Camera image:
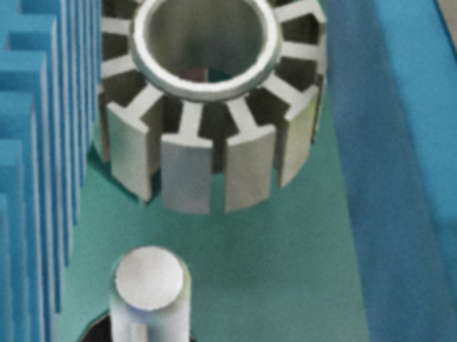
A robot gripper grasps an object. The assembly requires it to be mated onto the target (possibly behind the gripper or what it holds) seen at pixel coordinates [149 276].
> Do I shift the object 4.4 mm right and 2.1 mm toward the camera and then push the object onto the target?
Not yet. That move goes the wrong way. Move the object 4.4 mm left and 2.1 mm toward the camera. Then guide it straight on.
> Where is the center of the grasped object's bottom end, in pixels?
(202, 115)
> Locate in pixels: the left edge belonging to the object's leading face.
(88, 115)
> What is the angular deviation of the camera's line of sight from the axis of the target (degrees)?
26 deg
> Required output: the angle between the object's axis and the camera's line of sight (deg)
31 deg
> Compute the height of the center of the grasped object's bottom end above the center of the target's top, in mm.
23.2 mm
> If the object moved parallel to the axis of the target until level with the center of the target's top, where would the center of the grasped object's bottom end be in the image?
(198, 255)
